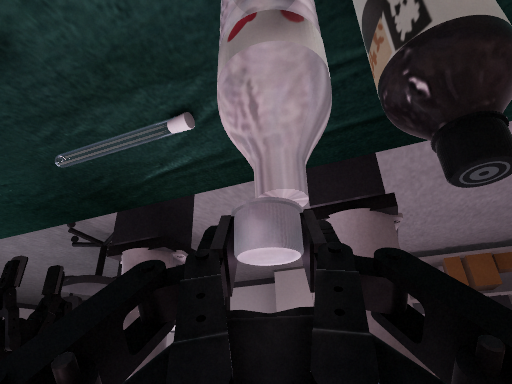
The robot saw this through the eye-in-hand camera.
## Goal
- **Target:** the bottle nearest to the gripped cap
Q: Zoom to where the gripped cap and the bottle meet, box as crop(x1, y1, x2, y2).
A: crop(170, 140, 330, 300)
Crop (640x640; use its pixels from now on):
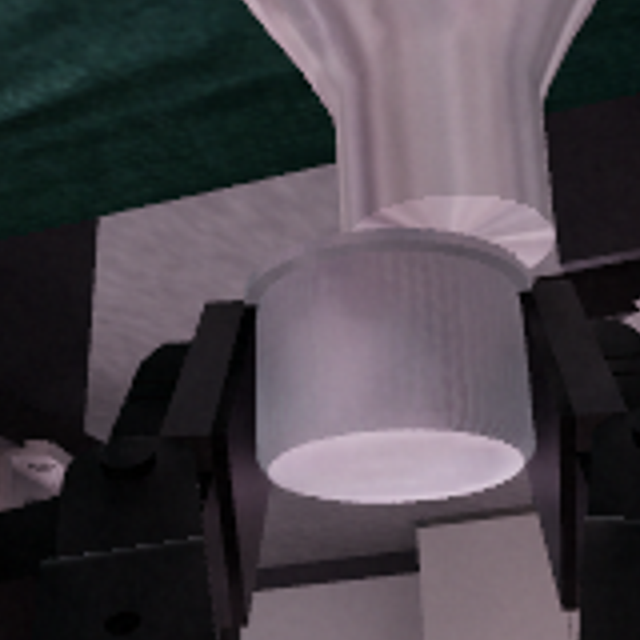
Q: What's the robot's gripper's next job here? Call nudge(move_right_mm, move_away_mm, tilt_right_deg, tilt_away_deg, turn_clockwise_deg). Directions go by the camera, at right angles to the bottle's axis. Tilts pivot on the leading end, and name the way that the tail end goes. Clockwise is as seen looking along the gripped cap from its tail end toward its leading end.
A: nudge(7.8, 0.2, 0, 0, 0)
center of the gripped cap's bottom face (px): [387, 291]
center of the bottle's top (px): [448, 247]
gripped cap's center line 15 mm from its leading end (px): [393, 409]
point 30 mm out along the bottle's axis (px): [467, 487]
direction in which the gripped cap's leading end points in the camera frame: [-0.03, -0.88, 0.46]
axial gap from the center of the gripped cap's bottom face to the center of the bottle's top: 5.5 mm
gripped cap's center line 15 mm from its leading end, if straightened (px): [393, 409]
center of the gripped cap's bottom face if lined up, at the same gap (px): [451, 288]
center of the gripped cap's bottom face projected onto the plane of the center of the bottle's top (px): [385, 250]
